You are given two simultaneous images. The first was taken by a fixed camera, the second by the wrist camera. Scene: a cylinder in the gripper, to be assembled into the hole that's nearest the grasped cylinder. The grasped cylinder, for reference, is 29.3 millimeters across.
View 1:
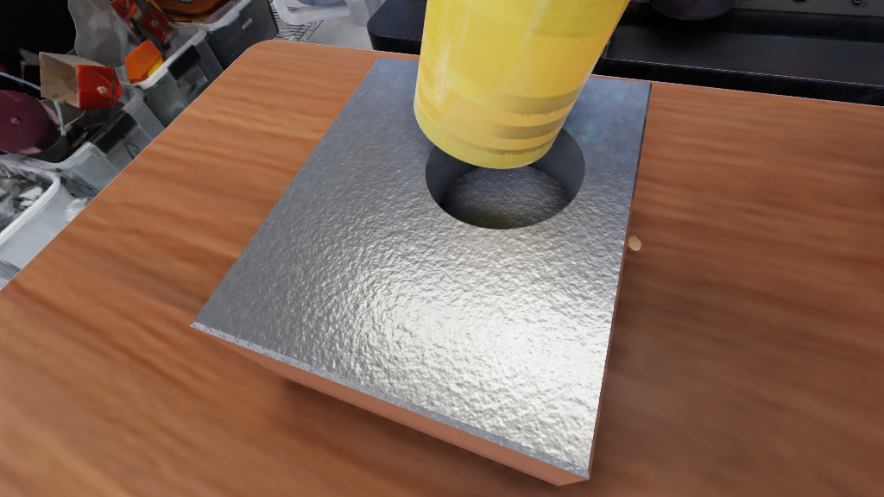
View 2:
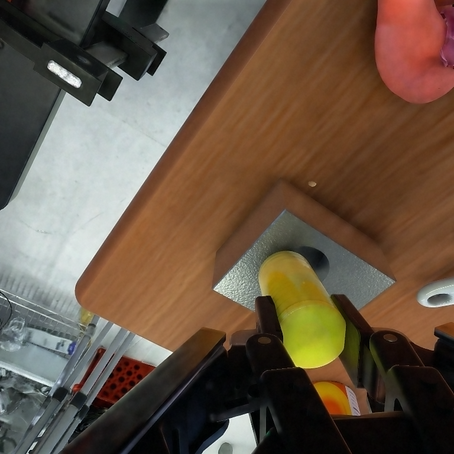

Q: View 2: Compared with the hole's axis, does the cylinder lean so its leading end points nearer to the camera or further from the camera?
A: further
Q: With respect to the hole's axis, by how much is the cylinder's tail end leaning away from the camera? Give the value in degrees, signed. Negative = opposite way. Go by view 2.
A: -16
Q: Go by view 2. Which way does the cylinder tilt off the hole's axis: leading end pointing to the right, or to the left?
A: left
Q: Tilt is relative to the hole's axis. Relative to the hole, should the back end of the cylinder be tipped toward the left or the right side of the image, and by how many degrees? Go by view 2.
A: Toward the left side, 8 degrees
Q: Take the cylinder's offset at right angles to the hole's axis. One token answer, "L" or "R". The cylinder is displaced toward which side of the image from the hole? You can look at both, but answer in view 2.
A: L
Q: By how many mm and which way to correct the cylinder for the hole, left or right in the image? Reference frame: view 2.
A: 9.1 mm right
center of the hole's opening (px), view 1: [502, 164]
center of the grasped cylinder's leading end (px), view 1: [484, 117]
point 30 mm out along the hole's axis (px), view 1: [501, 12]
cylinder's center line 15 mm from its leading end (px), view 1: [507, 47]
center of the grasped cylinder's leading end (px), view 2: [284, 275]
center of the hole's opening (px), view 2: [300, 269]
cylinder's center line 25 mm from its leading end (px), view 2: [293, 296]
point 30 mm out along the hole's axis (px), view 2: [307, 308]
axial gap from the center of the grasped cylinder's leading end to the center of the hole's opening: 5.2 mm
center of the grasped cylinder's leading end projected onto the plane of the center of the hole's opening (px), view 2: [284, 269]
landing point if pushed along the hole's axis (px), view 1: [486, 136]
